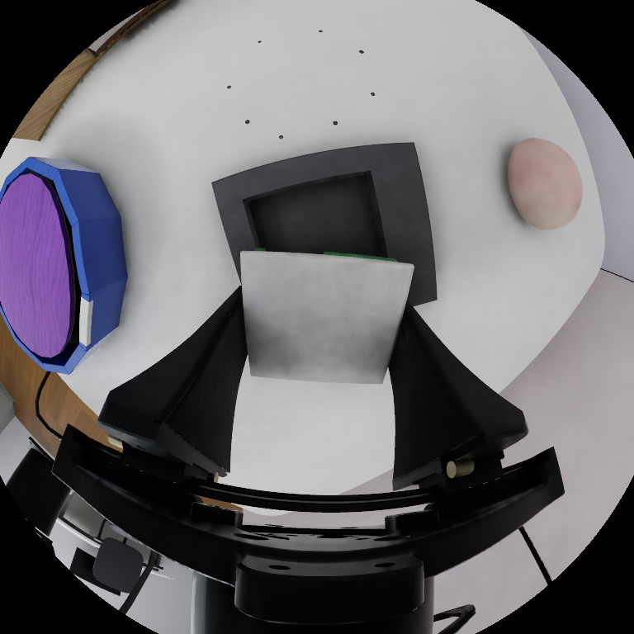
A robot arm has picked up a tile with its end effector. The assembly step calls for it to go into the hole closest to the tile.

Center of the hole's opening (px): [319, 231]
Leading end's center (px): [322, 302]
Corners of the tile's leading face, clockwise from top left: [256, 247], [395, 258], [375, 348], [260, 340]
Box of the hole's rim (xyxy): [242, 170, 389, 296]
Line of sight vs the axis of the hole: 6°
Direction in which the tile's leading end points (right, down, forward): [0.02, -0.49, 0.87]

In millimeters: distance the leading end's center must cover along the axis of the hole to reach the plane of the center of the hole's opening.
Unclear when looking along the axis: about 1 to 13 mm. A look from the side would settle it.
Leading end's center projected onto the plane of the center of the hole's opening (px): [320, 296]

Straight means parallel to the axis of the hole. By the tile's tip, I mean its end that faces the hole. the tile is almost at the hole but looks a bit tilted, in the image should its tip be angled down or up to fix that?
its tip should be angled down.

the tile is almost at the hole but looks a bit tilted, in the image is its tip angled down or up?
its tip is angled up.

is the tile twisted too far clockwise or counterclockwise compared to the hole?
clockwise

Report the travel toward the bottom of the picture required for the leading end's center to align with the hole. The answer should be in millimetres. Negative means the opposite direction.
-30.5

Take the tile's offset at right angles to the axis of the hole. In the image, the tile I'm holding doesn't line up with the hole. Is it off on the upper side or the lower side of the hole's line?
lower

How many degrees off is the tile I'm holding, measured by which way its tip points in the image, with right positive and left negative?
6°

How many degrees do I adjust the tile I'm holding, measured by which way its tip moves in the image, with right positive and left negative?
-6°
